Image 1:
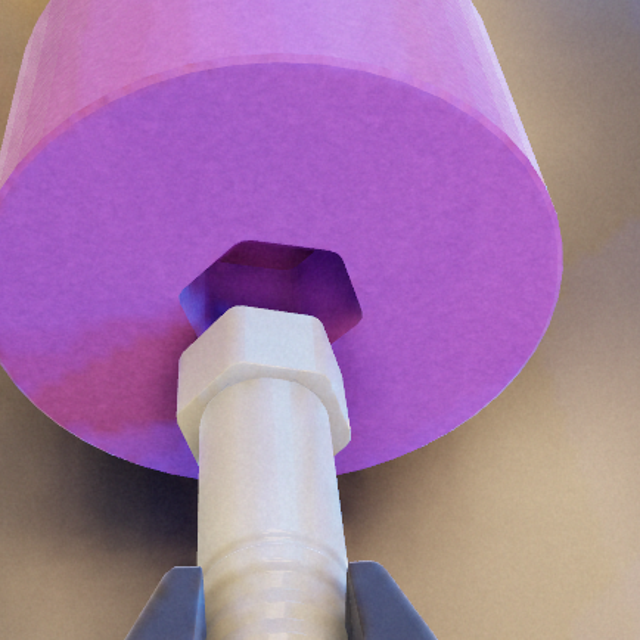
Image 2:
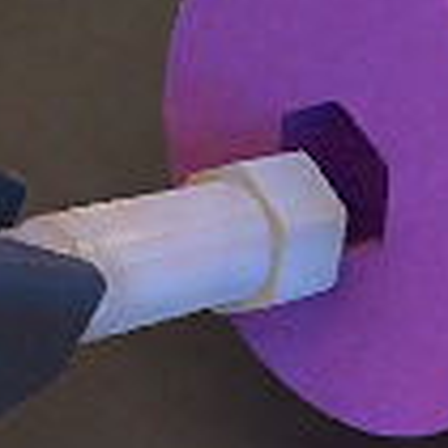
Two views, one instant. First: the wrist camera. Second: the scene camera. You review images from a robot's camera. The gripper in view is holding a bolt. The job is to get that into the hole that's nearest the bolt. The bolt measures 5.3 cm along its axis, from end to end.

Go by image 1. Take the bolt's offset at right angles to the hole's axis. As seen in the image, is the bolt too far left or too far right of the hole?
Too far left
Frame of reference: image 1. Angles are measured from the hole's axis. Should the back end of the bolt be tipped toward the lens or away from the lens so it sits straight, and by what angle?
Away from the lens, 8.9°
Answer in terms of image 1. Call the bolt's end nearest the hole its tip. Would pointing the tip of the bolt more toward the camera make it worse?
No
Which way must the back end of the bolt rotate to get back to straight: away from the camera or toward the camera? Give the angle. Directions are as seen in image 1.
Away from the camera, 8.9°
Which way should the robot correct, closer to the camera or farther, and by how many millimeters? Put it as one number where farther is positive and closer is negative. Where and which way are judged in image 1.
-8 mm
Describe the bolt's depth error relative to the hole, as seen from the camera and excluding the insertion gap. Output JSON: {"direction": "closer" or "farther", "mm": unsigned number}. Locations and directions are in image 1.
{"direction": "farther", "mm": 8}
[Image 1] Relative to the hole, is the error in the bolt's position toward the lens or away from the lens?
Away from the lens
